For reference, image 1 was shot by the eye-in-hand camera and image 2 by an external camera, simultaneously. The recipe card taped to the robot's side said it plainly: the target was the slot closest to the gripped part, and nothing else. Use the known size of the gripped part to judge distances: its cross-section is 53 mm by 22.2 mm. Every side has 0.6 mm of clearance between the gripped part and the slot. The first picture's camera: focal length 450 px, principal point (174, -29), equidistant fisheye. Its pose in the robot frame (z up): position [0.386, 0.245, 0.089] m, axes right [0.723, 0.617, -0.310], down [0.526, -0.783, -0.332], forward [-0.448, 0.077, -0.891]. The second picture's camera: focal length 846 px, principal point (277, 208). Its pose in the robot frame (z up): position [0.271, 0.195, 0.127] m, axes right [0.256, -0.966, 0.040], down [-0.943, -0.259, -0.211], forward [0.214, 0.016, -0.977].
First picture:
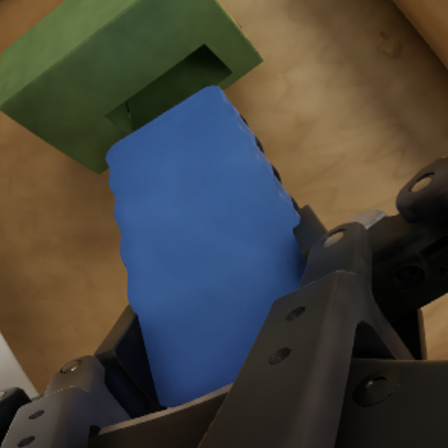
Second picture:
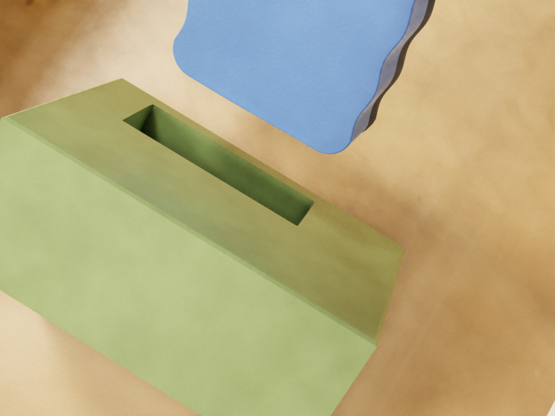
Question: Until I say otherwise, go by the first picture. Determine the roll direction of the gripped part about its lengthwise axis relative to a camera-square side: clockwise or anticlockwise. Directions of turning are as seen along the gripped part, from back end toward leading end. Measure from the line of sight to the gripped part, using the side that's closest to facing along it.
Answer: Anticlockwise

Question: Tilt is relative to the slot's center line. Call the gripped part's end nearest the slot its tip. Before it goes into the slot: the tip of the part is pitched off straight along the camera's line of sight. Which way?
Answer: Away from the lens

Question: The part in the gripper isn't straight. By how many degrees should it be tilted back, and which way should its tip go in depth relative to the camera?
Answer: 10°, tip toward the camera

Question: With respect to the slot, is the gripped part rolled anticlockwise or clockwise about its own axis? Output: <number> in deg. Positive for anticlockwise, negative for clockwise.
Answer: -6

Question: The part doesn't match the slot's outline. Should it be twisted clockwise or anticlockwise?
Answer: anticlockwise

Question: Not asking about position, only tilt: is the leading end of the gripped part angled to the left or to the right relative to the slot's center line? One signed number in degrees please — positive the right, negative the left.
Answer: 1
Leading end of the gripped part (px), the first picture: (174, 132)
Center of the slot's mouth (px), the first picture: (169, 95)
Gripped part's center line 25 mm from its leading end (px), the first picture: (188, 173)
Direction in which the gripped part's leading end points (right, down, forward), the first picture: [-0.21, -0.29, 0.93]
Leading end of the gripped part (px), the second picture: (265, 102)
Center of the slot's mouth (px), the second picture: (221, 161)
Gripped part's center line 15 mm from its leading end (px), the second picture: (287, 52)
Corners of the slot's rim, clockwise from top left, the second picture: (119, 118), (152, 104), (315, 201), (297, 226)
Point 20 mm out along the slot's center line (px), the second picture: (254, 98)
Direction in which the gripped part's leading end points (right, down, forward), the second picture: [-0.38, 0.78, 0.50]
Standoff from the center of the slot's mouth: 21.1 mm
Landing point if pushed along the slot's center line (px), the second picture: (229, 169)
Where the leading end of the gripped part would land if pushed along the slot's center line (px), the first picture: (161, 97)
